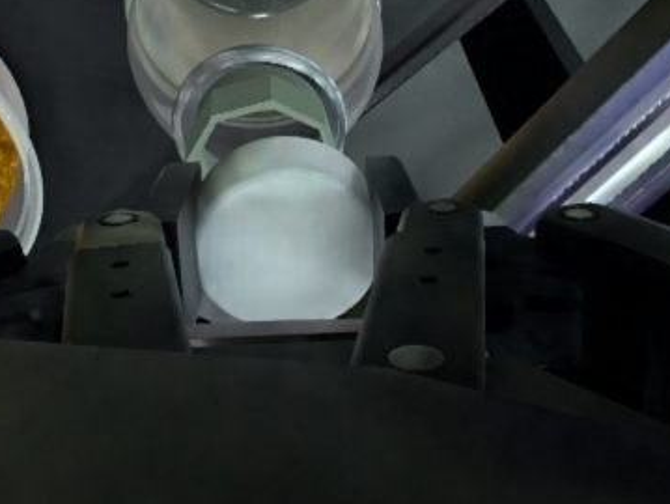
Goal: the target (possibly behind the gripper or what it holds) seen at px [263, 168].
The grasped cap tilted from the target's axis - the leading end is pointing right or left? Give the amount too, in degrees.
0°

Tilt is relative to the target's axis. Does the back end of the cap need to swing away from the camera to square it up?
Yes

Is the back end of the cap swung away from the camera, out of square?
No

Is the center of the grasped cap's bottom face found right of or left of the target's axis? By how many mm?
Right, 3.5 mm

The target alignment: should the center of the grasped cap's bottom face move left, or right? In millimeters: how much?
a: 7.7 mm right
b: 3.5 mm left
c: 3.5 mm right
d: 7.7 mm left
b

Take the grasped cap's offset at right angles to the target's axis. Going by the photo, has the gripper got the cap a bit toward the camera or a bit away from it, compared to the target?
A bit away from the camera, 8.6 mm.
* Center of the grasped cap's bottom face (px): (285, 217)
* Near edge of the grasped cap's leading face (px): (280, 135)
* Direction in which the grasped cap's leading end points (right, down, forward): [-0.08, -0.55, 0.83]
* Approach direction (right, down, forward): [-0.09, -0.62, 0.78]
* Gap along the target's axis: 4.2 mm
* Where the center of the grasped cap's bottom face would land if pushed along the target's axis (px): (284, 205)
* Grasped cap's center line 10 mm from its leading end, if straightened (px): (287, 250)
